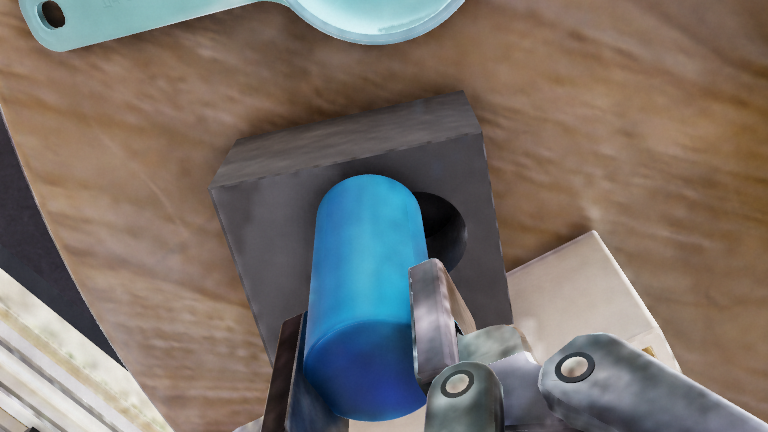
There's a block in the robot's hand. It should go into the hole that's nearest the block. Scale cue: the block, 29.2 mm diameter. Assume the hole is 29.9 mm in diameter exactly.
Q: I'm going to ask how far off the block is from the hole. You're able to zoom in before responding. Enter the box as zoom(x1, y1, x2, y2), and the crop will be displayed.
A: zoom(140, 50, 490, 400)
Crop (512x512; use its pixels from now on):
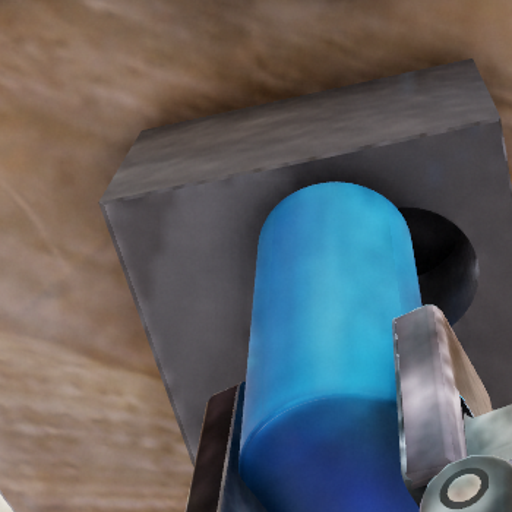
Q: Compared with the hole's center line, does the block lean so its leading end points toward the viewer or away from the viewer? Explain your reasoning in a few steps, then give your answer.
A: If it were straight, the block would be seen about 25° from end-on
It's seen about 32° from end-on
Its back end leans 32 - 25 = 7° away from the viewer, so its leading end points toward the viewer
So: Toward
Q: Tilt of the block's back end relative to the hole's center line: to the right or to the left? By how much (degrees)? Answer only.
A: Right, 1°
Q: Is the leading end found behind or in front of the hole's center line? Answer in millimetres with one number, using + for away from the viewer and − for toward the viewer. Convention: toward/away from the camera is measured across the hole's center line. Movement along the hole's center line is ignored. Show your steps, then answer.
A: Leading end at [335, 248], hole at [402, 277]
Gap along the axis ≈ 2.1 mm
Pushed straight in, it lands at [335, 243]
Its miss has a component of 37.2 px toward the viewer
Scale that way ≈ 4.63 px/mm
Offset = 37.2 / 4.63 = 8.0 mm
So: -8.0
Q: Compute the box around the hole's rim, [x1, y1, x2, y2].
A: [326, 207, 478, 343]
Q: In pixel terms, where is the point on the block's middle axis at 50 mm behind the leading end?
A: [341, 426]
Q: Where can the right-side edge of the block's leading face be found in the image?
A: [411, 243]
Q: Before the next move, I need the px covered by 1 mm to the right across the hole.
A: 5.1
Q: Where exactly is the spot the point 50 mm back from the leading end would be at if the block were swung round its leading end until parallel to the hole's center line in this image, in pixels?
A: [331, 394]
